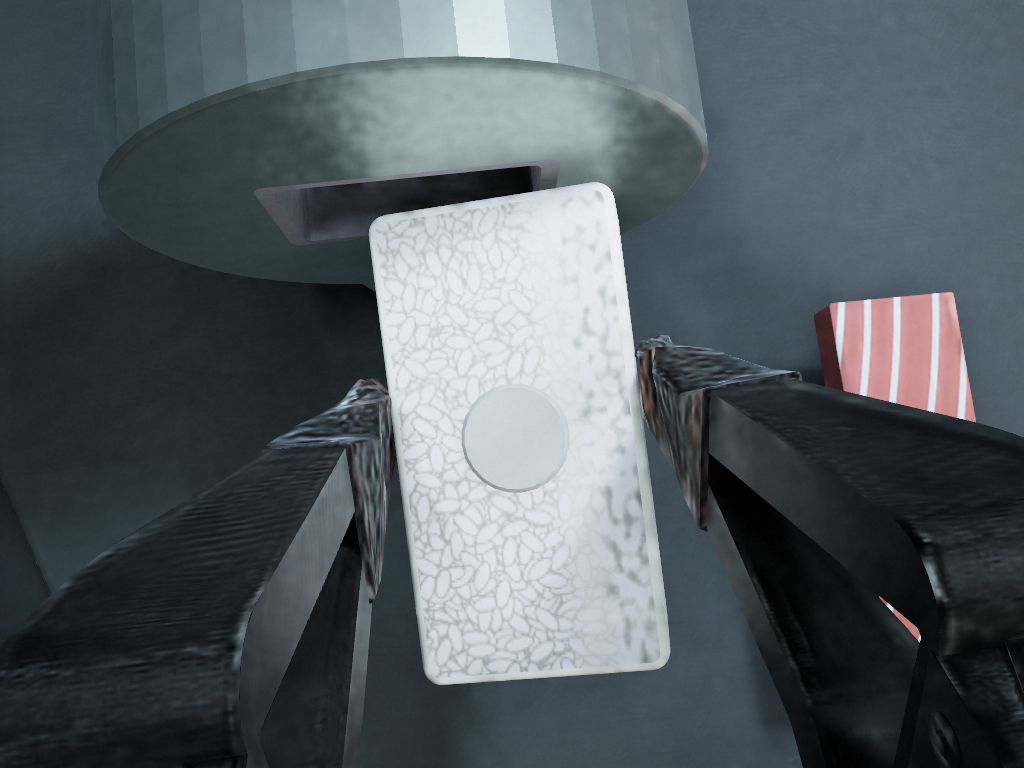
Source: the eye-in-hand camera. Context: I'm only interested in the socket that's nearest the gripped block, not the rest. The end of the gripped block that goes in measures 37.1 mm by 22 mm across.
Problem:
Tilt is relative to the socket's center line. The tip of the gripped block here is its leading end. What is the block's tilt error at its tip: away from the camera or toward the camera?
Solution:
The tip is off by 7.7° toward the camera.
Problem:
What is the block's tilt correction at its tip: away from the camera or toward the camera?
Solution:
The tip needs 7.7° away from the camera.
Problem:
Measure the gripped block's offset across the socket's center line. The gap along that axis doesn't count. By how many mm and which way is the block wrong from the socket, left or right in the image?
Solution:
12.8 mm right
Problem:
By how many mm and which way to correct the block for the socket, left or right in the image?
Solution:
12.8 mm left
